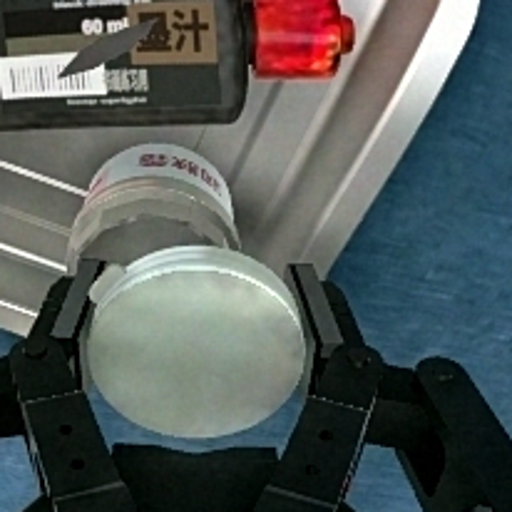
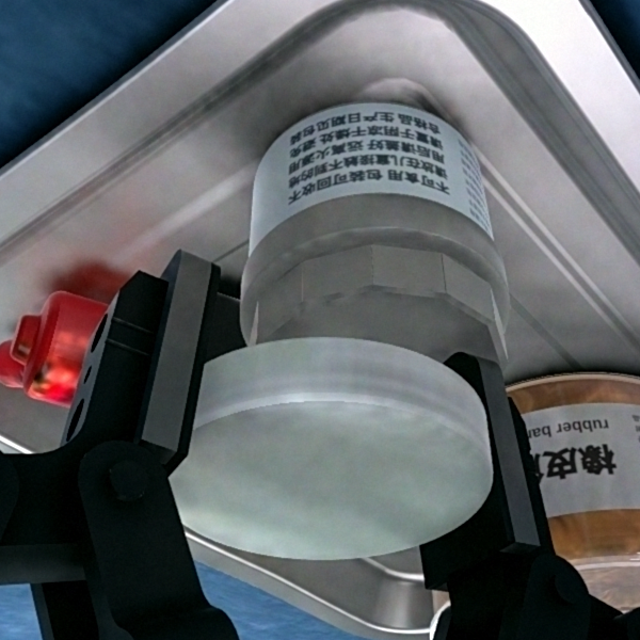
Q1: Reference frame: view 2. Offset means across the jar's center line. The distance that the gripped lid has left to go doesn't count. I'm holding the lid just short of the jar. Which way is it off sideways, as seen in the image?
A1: Left.
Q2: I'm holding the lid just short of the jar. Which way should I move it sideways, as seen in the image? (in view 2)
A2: Right.
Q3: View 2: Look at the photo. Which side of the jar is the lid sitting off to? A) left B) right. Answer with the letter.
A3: A
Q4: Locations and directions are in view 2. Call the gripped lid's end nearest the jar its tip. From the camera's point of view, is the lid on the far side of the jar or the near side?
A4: The near side
